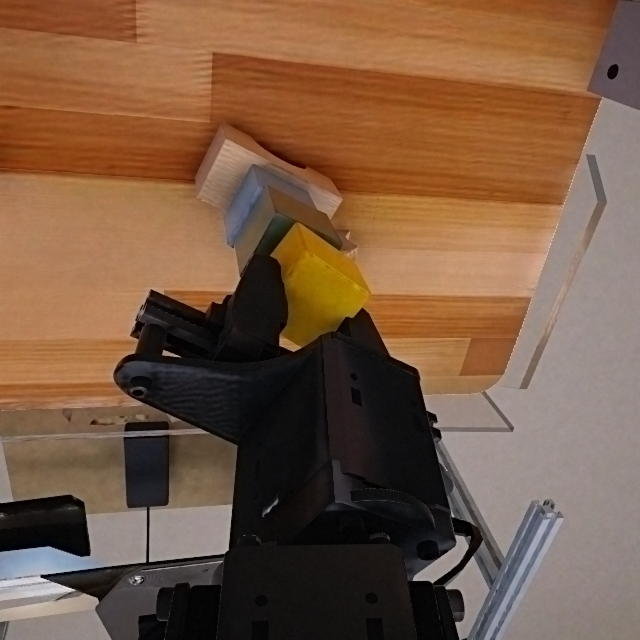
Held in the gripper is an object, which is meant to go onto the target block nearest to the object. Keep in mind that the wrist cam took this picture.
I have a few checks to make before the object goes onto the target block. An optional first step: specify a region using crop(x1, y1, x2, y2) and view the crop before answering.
crop(200, 160, 400, 360)
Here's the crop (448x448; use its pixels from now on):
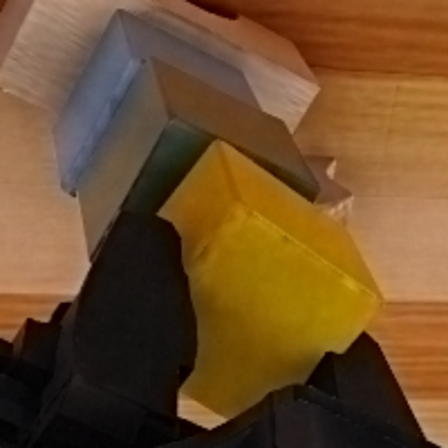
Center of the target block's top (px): (206, 226)
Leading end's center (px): (229, 250)
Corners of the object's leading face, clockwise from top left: (215, 133), (348, 228), (241, 356), (107, 272)
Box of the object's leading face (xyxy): [107, 133, 348, 356]
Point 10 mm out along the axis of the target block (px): (216, 254)
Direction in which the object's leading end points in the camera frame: [-0.15, -0.48, 0.86]
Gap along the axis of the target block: 5 mm
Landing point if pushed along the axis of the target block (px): (224, 237)
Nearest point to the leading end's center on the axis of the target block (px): (211, 238)
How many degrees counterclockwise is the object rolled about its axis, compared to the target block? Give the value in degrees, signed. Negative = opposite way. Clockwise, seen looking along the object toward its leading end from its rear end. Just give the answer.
-8.3
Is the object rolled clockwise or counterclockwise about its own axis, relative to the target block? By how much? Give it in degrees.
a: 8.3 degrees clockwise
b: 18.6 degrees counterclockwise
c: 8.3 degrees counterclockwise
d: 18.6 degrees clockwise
a
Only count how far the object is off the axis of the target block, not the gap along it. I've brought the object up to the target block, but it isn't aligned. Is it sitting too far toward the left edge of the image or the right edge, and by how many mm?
The right edge, 2 mm
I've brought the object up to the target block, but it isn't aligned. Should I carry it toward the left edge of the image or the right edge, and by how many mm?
The left edge, 2 mm
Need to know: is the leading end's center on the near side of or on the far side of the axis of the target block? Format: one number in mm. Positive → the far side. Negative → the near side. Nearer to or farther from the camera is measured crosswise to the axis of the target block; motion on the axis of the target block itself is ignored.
3
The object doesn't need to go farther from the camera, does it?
No, it doesn't.
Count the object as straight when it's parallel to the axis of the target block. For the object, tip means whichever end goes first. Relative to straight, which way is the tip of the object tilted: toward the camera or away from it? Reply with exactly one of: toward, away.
away
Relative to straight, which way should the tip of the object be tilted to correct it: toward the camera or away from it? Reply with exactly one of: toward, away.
toward
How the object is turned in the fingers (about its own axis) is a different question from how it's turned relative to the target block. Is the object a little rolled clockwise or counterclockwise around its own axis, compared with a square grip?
Clockwise
